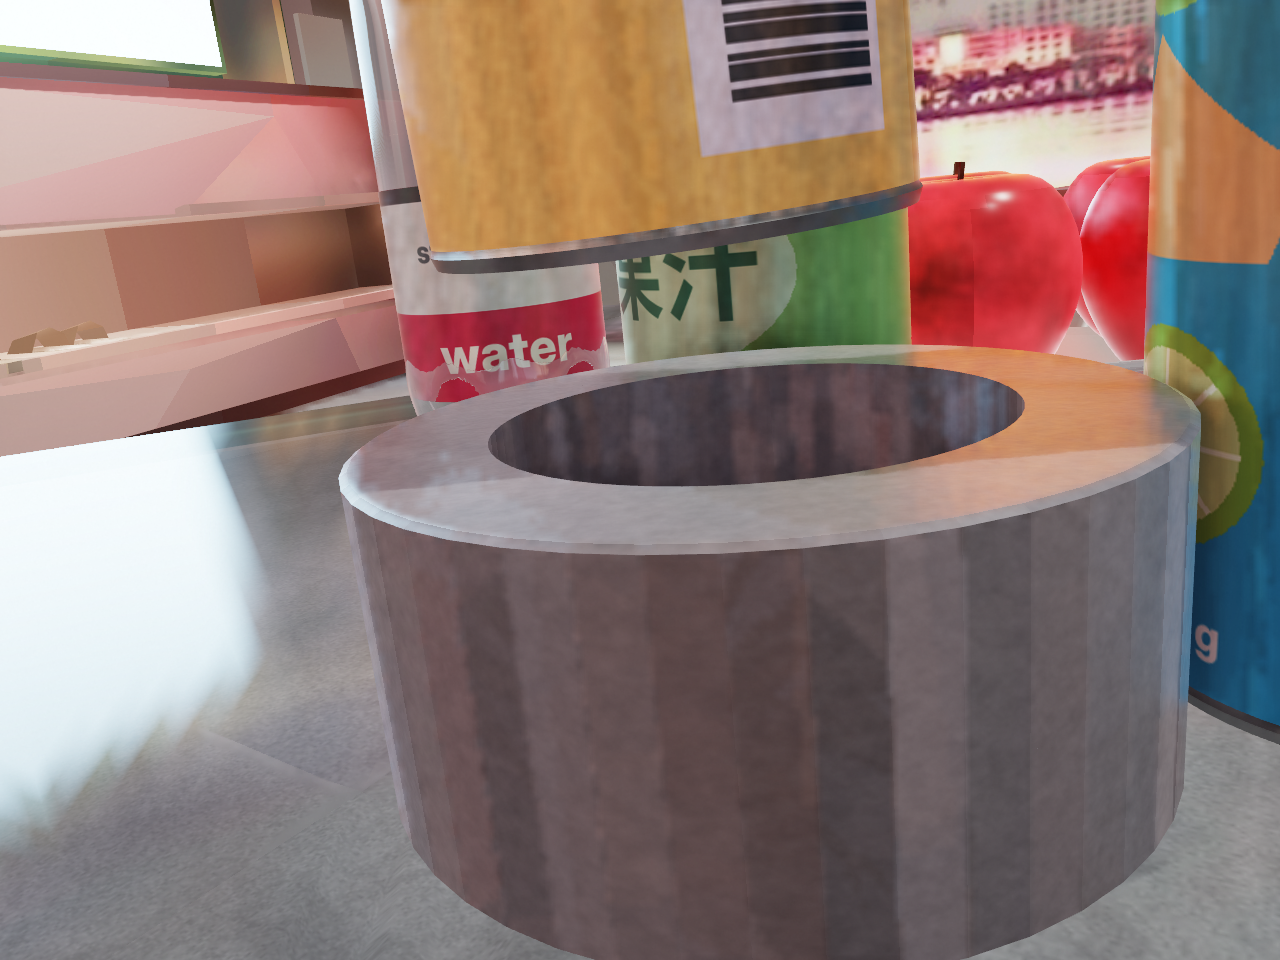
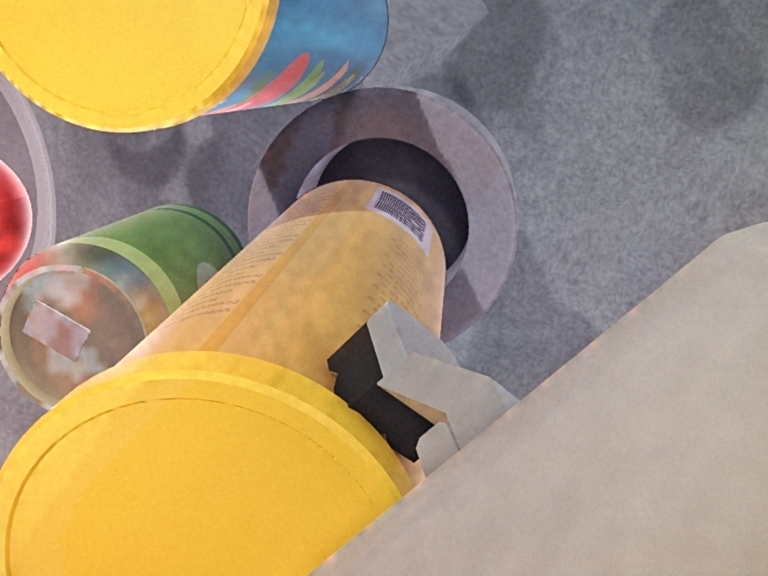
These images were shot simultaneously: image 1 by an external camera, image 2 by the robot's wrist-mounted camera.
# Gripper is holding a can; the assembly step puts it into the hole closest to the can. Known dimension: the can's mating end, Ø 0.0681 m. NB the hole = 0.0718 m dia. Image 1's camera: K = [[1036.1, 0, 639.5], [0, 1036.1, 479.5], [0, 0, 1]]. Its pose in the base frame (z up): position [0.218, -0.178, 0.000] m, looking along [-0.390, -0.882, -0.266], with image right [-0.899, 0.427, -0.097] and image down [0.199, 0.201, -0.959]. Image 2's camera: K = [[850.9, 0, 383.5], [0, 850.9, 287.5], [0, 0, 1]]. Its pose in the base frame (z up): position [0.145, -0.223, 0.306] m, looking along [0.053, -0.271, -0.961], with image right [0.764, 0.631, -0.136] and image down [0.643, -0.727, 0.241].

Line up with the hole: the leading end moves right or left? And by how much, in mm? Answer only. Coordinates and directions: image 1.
Right, 8 mm
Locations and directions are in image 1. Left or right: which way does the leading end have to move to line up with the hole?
Right
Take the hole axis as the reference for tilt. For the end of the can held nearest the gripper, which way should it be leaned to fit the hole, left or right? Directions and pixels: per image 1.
right
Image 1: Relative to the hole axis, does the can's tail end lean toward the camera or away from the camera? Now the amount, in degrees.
Toward, 2°
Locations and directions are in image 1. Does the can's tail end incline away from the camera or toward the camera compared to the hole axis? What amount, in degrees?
Toward, 2°
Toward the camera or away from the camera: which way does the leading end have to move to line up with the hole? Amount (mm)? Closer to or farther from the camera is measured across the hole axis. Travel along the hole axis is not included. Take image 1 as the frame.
Toward, 9 mm
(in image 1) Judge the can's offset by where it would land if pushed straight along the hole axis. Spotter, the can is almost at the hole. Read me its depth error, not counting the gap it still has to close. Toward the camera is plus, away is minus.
-9 mm
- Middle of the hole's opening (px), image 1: [747, 411]
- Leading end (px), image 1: [674, 231]
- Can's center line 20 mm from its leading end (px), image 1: [654, 82]
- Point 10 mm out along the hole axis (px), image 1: [742, 339]
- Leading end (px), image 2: [356, 267]
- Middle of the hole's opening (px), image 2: [379, 227]
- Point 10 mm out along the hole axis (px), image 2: [376, 232]
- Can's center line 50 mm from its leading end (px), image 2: [337, 305]
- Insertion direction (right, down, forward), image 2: [0.14, -0.24, 0.96]
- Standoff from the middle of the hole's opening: 25 mm
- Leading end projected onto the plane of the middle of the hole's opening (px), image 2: [366, 254]
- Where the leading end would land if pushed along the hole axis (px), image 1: [688, 403]
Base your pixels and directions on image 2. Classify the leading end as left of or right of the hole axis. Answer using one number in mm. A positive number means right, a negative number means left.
-5
